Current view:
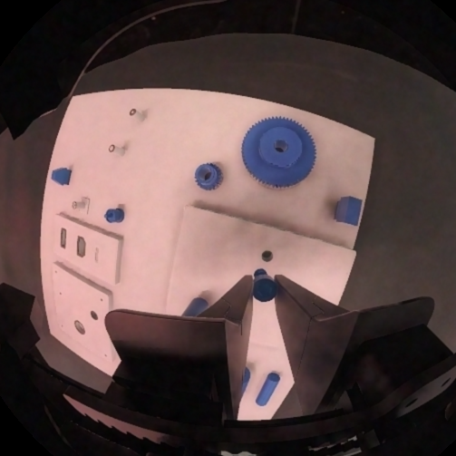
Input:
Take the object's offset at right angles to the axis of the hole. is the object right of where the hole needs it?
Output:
no

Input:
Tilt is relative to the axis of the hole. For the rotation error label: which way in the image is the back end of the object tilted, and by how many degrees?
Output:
Right, 4°

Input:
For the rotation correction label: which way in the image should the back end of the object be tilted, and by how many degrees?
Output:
Left, 4°

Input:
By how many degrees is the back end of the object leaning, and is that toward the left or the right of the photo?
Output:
4°, toward the right.

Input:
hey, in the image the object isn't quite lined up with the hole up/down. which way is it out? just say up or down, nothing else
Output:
down

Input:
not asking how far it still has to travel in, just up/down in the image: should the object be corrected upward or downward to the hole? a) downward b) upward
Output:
b

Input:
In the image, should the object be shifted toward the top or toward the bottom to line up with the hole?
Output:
Toward the top
